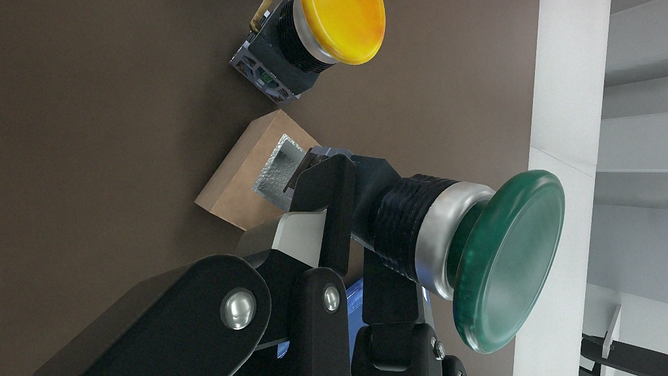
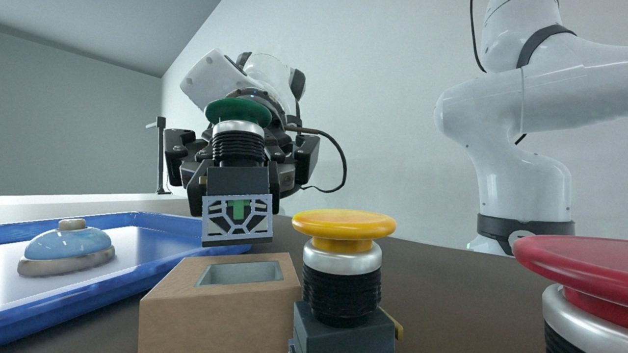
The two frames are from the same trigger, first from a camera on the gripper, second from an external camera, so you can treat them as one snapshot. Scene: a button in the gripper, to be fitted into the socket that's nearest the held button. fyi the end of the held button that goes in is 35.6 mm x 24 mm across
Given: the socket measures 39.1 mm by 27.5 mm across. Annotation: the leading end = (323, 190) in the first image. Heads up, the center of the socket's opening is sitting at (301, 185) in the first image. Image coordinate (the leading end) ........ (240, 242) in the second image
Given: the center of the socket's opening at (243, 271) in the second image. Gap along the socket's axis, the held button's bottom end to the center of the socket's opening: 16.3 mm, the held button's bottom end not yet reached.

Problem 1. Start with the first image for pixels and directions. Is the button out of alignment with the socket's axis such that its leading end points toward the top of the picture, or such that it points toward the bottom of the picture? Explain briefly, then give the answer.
Leading end at (323, 190)
50 mm back along its center line: (413, 226)
If it were straight, that would be at (421, 201)
The difference has a component of 24.9 px toward the bottom of the picture
At about 3.45 px/mm, that's 24.9 / 3.45 = 7.2 mm
Its back end leans asin(7.2 / 50) = 8° that way, so its leading end points toward the top of the picture
Answer: Up
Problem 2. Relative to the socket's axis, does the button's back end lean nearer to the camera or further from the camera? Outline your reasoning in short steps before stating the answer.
If it were straight, the button would be seen about 35° from end-on
It's seen about 34° from end-on
Its back end leans 35 - 34 = 1° nearer to the camera, so its leading end points further from the camera
Answer: Nearer
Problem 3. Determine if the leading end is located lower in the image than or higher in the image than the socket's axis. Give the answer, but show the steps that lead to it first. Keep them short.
Leading end at (323, 190), socket at (301, 185)
Gap along the axis ≈ 16.3 mm
Pushed straight in, it lands at (304, 187)
Its miss has a component of 2.0 px toward the bottom of the picture
Scale that way ≈ 2.0 px/mm
Offset = 2.0 / 2.0 = 1.0 mm
Answer: Lower
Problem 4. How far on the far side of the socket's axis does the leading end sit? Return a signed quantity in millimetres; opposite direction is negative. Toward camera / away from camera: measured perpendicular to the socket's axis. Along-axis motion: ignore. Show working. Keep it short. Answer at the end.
The first image: leading end at (323, 190), socket at (301, 185)
The second image: leading end at (240, 242), socket at (243, 271)
Let g be the gap along the axis, d the offset away from the first image's camera, and s the offset downward in the first image
s ≈ 1.0 mm
In the first image it looks 9.8 mm out along the axis: 0.5 g + 0.86 d - 0.01 s = 9.8
In the second image it looks 15.3 mm out along the axis: 0.93 g - 0.14 d + 0.33 s = 15.3
Solving: g = 16.4 mm, d = 1.9 mm
Answer: 1.9
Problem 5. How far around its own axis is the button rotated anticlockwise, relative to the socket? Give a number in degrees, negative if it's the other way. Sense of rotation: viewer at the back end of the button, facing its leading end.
1
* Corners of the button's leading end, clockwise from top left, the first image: (309, 146), (358, 189), (335, 227), (279, 190)
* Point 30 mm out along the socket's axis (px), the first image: (339, 189)
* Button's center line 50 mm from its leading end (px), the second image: (240, 156)
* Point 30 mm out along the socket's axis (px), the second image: (244, 218)
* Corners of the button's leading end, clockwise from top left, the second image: (201, 247), (210, 242), (270, 238), (272, 242)
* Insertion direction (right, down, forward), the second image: [-0.02, 1.00, -0.03]
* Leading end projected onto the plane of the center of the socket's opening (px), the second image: (239, 271)
